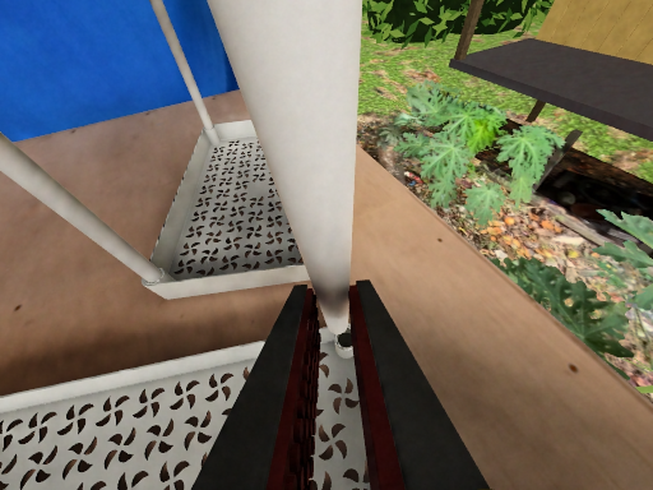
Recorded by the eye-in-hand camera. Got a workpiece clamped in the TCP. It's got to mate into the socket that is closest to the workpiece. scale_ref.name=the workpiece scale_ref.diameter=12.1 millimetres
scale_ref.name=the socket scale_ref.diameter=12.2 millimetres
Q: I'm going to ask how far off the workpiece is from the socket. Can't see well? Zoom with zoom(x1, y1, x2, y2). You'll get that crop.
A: zoom(270, 260, 400, 390)
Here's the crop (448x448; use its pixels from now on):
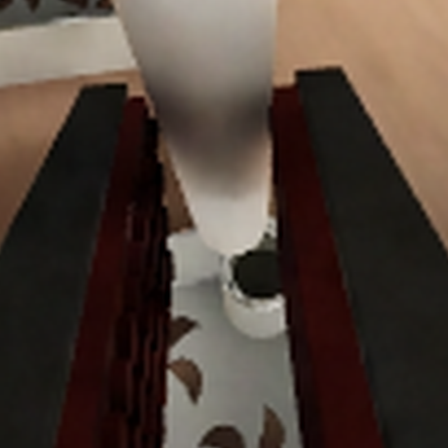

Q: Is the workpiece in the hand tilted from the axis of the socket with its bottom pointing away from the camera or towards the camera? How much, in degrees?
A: Away, 8°

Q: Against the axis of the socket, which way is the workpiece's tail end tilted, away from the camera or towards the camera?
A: Towards

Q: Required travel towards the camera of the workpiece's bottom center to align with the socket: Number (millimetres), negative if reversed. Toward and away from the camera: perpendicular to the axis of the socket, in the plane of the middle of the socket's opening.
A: -0.9
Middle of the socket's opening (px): (260, 265)
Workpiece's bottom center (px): (231, 217)
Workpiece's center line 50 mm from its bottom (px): (217, 131)

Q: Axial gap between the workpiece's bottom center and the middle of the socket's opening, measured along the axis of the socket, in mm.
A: Hard to tell at this size: probably 22 to 40 mm. A closer look would help.
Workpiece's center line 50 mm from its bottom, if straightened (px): (222, 71)
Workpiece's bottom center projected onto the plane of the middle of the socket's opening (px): (234, 270)
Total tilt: 8°
